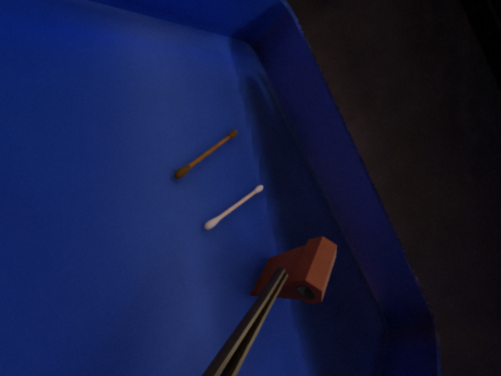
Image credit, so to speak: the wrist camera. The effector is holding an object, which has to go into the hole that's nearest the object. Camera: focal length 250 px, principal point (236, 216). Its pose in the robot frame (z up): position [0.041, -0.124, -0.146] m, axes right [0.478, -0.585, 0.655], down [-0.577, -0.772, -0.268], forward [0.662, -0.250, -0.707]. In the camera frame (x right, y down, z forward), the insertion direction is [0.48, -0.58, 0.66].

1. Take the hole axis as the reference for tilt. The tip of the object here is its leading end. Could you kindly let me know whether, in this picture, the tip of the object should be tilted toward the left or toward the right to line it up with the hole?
The tip should be tilted toward the left.
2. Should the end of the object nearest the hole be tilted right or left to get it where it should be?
left
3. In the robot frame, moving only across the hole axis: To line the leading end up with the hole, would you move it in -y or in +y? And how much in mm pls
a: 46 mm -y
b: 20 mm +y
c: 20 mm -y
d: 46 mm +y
c
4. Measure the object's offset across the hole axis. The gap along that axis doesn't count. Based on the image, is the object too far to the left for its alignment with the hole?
Yes
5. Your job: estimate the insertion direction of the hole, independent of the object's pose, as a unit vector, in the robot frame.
[1.00, 0.00, 0.00]
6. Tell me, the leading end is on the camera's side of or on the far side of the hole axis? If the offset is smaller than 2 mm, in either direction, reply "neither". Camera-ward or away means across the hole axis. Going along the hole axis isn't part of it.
camera's side
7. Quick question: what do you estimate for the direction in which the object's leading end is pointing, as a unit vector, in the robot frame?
[1.00, -0.05, 0.05]
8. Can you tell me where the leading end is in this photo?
(282, 272)
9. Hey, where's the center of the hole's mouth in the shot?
(305, 292)
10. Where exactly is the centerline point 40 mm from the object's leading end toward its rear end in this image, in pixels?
(237, 347)
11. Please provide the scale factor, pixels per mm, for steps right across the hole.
2.1
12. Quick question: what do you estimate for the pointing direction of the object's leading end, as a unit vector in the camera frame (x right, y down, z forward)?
[0.54, -0.55, 0.64]
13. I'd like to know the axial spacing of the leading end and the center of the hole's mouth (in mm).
6 mm
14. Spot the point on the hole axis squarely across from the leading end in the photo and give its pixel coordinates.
(301, 301)
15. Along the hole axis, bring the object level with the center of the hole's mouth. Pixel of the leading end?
(286, 263)
